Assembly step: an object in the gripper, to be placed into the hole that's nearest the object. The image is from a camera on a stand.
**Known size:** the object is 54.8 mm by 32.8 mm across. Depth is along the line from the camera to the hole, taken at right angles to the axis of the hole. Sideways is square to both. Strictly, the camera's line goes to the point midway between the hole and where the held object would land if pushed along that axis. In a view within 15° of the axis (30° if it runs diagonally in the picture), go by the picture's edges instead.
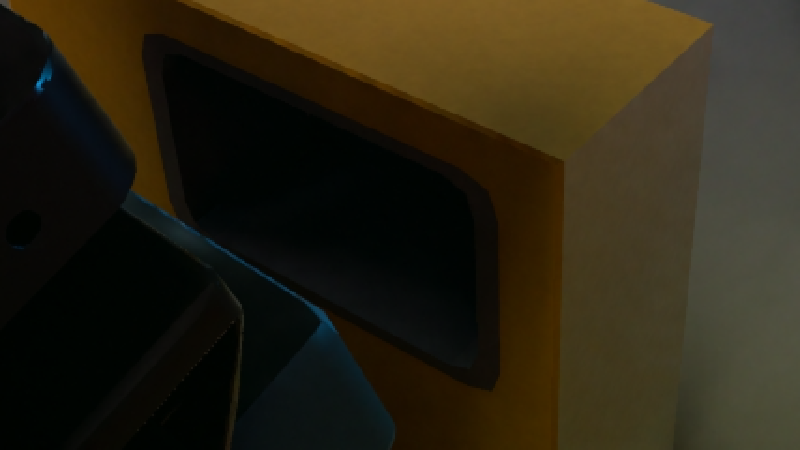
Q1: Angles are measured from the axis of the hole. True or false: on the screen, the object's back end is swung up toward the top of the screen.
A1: False

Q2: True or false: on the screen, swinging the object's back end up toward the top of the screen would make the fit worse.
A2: False

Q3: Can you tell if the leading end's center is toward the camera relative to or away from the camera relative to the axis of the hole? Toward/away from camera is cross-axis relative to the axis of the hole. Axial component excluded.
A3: toward

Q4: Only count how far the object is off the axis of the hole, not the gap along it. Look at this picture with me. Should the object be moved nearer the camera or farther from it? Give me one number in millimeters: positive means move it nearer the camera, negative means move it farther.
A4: -2 mm
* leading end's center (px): (235, 282)
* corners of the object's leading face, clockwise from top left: (64, 139), (335, 308), (410, 430), (158, 263)
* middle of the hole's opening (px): (315, 209)

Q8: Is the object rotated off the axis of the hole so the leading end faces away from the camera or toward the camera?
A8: toward
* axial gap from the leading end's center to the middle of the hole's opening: 18 mm
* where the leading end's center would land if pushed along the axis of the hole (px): (324, 211)

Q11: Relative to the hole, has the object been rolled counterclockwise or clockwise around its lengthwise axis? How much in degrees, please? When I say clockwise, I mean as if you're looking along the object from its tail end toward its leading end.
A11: counterclockwise, 2°
